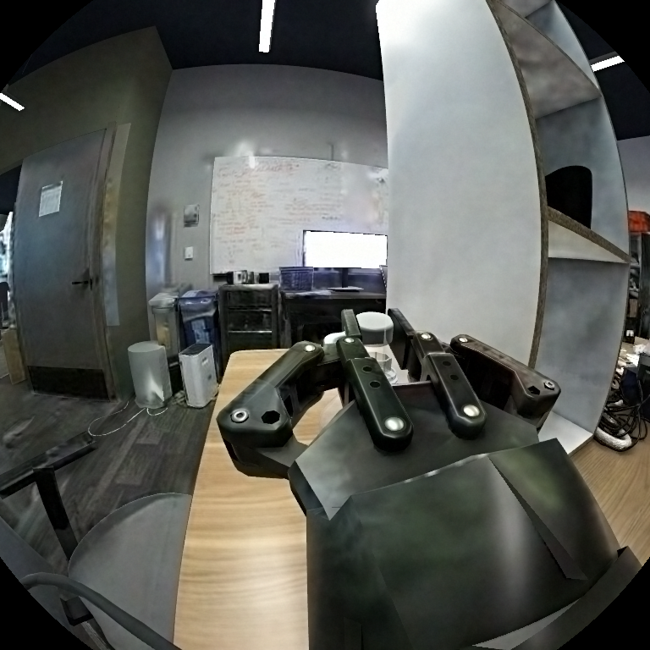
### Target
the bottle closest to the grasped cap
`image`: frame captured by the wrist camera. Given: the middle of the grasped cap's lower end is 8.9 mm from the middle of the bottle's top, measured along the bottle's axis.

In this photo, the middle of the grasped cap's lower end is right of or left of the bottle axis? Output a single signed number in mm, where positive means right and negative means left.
-2
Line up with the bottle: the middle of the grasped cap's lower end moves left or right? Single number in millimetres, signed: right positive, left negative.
2
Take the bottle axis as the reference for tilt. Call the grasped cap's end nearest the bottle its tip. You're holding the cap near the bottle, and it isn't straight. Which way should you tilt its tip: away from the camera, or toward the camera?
toward
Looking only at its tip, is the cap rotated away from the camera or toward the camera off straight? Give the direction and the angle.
Away from the camera, 15°
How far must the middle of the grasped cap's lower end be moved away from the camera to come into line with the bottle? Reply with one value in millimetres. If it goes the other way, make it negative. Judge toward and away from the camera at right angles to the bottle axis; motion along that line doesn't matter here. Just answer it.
-11
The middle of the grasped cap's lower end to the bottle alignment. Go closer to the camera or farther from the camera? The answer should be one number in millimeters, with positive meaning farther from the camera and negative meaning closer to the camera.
-11
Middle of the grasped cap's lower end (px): (372, 336)
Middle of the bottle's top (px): (374, 356)
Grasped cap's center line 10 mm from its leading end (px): (373, 321)
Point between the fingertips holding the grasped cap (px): (369, 322)
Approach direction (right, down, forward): [-0.02, 0.98, 0.20]
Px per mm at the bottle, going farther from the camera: 0.5
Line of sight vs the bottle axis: 72°
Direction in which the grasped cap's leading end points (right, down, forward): [0.03, 0.89, 0.45]
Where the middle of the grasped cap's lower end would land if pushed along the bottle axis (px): (371, 350)
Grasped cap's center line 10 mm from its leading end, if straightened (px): (373, 320)
